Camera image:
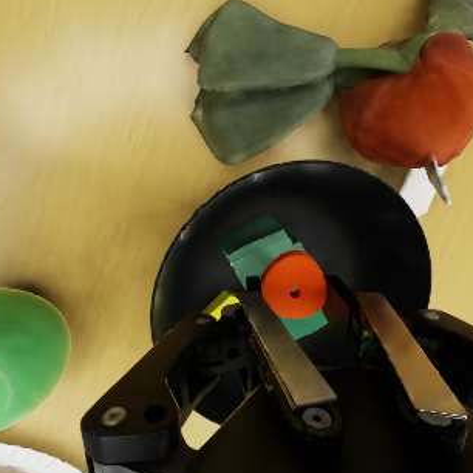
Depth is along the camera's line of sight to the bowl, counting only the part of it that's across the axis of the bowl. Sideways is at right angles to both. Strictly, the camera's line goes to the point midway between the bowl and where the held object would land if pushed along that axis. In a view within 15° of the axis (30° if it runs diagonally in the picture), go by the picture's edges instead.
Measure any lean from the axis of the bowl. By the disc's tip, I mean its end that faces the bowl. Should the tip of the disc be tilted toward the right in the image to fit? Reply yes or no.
no
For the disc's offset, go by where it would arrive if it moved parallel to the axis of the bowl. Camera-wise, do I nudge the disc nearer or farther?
farther
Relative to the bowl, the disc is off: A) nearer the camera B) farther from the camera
A
